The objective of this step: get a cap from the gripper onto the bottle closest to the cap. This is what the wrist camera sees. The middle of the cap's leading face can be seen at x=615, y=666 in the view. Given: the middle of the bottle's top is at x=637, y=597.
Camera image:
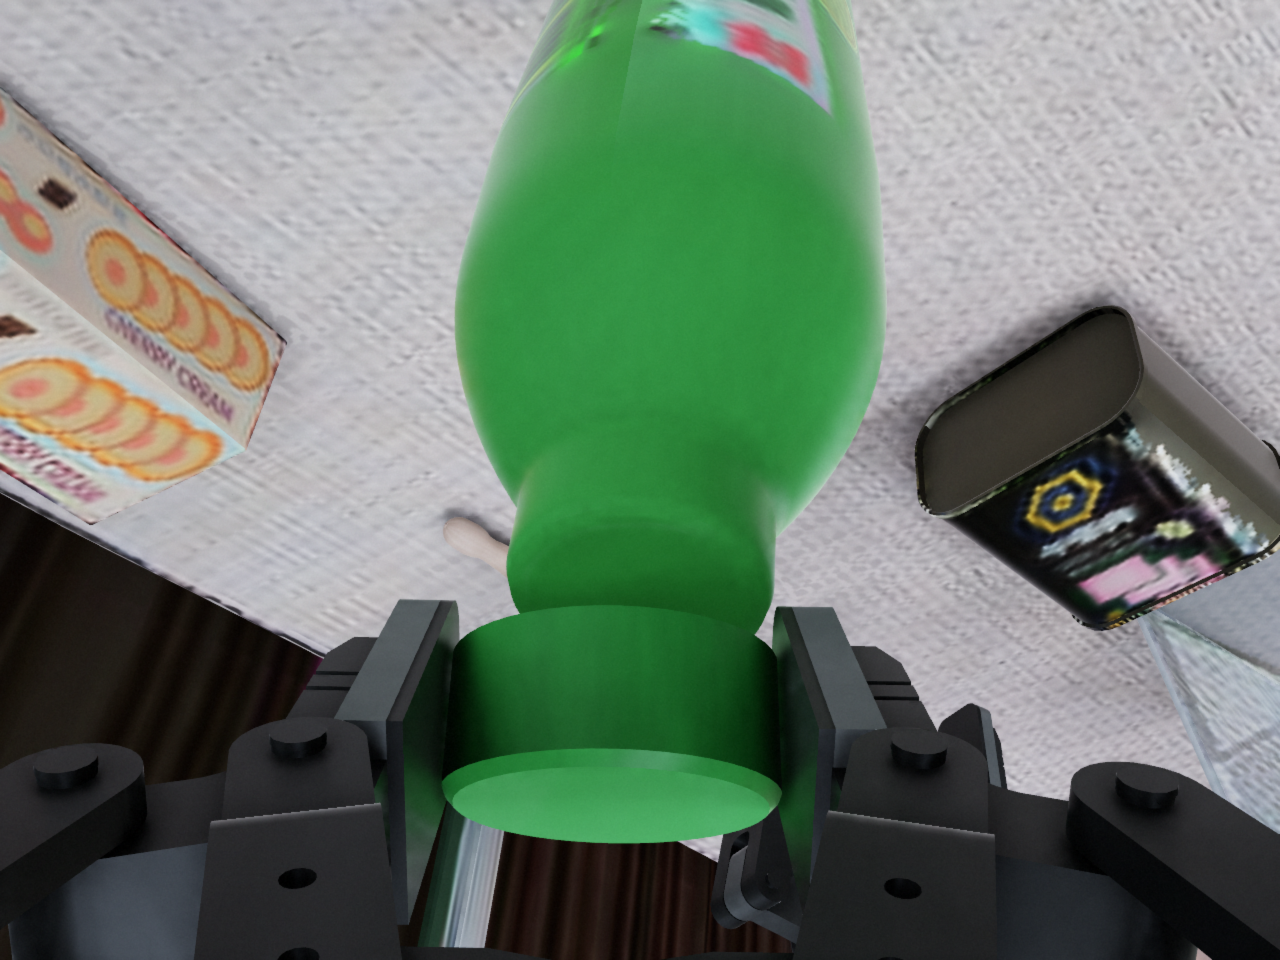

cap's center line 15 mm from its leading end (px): x=611, y=787
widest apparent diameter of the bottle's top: 264 px
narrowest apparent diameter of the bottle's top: 160 px
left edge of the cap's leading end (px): x=452, y=661
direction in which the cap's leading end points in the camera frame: [0.02, -0.88, 0.47]
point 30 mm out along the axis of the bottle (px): x=612, y=815
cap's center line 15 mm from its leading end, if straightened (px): x=601, y=774
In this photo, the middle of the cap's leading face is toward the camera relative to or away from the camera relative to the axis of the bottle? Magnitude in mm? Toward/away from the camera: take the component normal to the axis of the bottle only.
away, 4.2 mm
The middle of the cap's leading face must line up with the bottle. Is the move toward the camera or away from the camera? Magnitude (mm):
toward, 4.2 mm
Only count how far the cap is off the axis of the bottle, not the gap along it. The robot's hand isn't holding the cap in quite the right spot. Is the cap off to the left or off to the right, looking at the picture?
It's off to the left.
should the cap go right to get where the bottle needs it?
yes
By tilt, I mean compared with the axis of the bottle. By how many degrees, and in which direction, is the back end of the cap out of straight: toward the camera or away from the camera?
14°, away from the camera
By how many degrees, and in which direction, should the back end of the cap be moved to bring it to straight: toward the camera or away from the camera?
14°, toward the camera
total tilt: 15°
